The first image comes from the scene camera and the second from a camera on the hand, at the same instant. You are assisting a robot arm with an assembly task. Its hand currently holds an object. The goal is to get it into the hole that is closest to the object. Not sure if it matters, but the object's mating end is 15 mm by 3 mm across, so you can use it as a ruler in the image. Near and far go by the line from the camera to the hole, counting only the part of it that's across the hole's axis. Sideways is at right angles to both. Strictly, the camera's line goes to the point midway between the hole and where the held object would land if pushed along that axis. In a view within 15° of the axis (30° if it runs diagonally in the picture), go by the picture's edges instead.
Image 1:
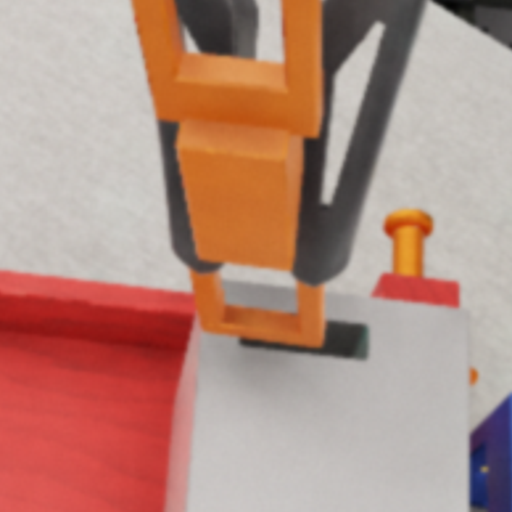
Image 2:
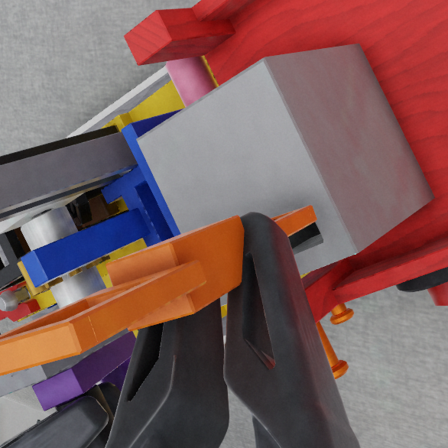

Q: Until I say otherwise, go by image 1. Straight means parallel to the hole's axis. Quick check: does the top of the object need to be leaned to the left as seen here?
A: No.
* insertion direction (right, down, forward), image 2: [0.56, -0.24, 0.79]
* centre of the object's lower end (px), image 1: (263, 329)
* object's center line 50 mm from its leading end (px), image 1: (236, 93)
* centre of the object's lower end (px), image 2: (276, 224)
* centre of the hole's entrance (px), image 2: (283, 244)
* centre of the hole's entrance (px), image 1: (304, 335)
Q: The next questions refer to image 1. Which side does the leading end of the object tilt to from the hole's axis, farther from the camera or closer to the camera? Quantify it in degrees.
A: farther, 4 degrees
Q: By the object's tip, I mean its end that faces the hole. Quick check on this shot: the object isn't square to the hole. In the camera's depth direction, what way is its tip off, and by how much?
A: Away from the camera, 4°
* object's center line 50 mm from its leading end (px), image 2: (137, 293)
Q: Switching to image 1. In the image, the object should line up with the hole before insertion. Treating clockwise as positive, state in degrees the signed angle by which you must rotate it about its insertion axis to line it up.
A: -6°
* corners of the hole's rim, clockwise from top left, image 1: (240, 309), (369, 324), (368, 360), (238, 345)
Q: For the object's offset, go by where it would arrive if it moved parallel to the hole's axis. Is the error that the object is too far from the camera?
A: No
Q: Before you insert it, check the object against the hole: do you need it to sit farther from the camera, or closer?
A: Farther
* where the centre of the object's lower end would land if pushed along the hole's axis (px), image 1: (252, 359)
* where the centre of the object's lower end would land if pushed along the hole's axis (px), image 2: (300, 212)
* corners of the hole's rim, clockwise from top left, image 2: (244, 247), (312, 217), (324, 242), (255, 270)
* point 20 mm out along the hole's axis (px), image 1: (334, 264)
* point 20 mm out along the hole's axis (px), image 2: (228, 276)
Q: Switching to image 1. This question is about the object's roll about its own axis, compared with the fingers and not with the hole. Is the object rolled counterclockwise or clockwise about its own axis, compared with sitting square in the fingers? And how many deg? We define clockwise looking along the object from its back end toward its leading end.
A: clockwise, 1 degree
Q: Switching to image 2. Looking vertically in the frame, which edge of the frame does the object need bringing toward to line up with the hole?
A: The bottom edge
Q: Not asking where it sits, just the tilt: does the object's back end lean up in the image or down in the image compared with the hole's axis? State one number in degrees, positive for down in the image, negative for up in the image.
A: 0
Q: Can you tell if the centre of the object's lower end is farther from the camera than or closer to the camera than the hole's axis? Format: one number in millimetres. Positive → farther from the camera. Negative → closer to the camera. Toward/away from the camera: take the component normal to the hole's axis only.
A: -7
